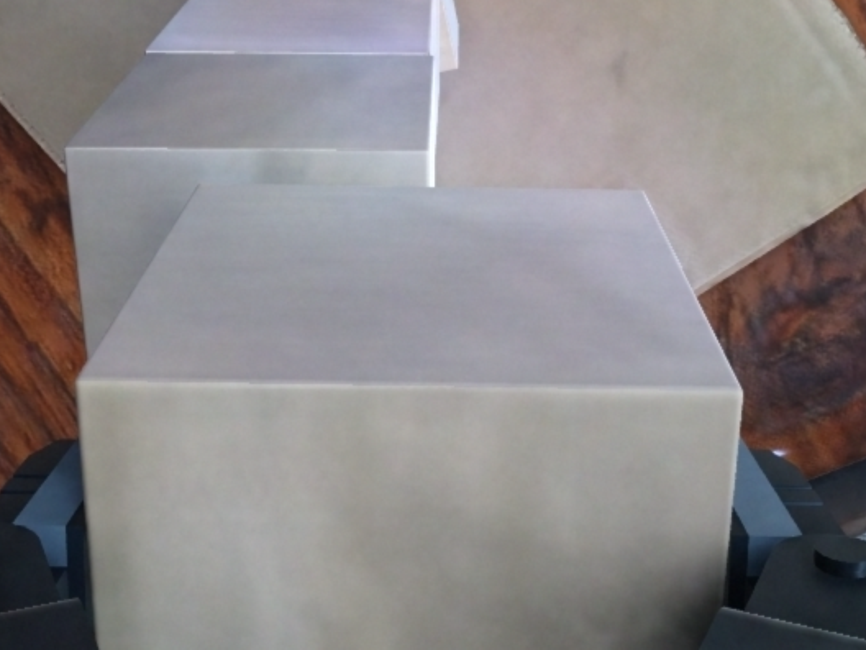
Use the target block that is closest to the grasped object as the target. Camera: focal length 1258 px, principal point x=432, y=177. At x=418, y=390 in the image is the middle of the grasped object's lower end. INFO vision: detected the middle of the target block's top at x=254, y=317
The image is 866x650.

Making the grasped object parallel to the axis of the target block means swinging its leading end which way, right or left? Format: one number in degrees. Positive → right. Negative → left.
0

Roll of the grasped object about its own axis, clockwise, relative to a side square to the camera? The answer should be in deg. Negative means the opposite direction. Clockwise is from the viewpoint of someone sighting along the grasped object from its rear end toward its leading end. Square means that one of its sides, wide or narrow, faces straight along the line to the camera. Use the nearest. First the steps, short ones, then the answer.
Across its leading end, its midline runs from x=206, y=386 to x=630, y=393
Square to the camera, that would run from x=206, y=381 to x=630, y=398
So it's rolled about 2° counterclockwise
Final answer: -2

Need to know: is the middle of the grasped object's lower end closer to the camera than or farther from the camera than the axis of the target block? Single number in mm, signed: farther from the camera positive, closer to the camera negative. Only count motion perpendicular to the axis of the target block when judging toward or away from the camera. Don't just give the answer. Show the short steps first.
Leading end at x=418, y=390, target block at x=254, y=317
Gap along the axis ≈ 34.8 mm
Pushed straight on, it lands at x=425, y=282
Its miss has a component of 68.2 px closer to the camera
Scale that way ≈ 5.37 px/mm
Offset = 68.2 / 5.37 = 12.7 mm
Final answer: -12.7

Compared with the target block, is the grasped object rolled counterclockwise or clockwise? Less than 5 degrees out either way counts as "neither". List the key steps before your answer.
Across its leading end, its midline runs from x=206, y=386 to x=630, y=393
Matched to the target block, that would run from x=206, y=388 to x=630, y=391
So it's rolled about 1° clockwise
Final answer: neither

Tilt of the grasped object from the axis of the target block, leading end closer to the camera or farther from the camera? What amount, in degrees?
4 degrees farther

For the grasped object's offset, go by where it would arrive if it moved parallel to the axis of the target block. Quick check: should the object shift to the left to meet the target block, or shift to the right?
It should shift to the left.

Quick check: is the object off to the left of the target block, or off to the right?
It's off to the right.

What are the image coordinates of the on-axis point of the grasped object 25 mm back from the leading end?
x=414, y=485

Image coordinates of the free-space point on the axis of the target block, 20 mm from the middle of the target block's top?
x=233, y=377

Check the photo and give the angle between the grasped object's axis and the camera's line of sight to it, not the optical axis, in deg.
27

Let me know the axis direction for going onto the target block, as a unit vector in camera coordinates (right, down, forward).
[0.02, -0.36, 0.93]
